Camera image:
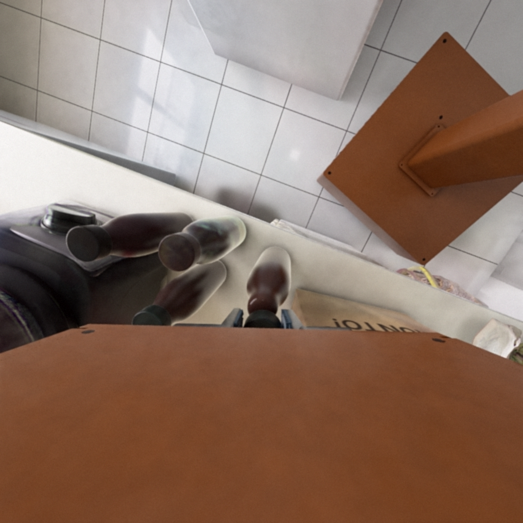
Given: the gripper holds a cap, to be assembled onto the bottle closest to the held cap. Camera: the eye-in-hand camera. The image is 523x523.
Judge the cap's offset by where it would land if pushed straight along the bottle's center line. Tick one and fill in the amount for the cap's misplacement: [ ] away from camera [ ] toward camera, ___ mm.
Away from camera, 12 mm

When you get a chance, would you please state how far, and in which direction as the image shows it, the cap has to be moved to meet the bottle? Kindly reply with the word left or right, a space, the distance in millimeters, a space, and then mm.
left 4 mm

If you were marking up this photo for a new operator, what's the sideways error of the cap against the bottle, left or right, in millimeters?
Right, 4 mm
